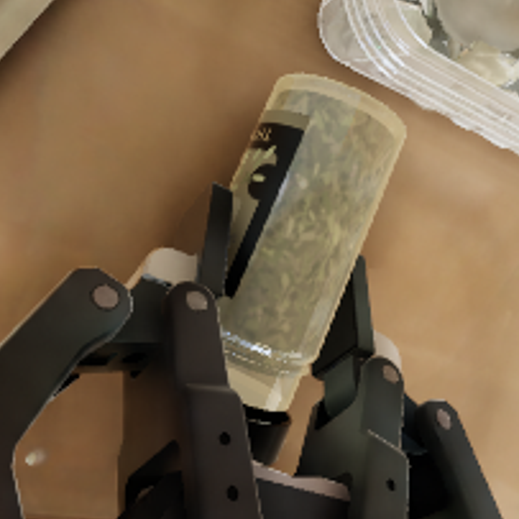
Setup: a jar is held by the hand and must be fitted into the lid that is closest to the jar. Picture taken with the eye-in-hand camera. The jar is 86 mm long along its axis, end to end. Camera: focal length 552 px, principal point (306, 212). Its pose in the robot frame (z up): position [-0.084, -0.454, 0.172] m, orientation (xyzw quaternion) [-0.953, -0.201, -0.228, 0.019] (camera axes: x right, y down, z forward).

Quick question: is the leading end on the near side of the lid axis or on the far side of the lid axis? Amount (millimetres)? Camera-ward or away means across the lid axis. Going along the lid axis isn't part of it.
Unclear from this view: probably between 6 mm to the near side and 8 mm to the far side. I'd look again from closer, or from another side.
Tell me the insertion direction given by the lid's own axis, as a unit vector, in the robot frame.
[0.00, -1.00, 0.01]
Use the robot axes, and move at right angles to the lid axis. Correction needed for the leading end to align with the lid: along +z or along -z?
-z
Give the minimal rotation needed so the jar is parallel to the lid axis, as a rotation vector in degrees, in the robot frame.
[-1, 0, 0]
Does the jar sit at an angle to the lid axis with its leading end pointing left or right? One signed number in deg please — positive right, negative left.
-0.9
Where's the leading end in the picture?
(227, 380)
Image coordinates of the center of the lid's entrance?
(220, 390)
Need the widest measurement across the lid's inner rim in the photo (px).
147
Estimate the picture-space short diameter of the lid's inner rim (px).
32
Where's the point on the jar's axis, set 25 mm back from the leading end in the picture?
(262, 297)
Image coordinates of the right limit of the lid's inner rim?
(289, 417)
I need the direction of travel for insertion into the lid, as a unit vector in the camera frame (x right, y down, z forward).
[-0.37, 0.92, -0.14]
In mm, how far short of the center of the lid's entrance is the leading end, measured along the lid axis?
4 mm
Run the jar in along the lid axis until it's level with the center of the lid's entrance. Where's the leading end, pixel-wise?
(221, 393)
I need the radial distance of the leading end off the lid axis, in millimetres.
4
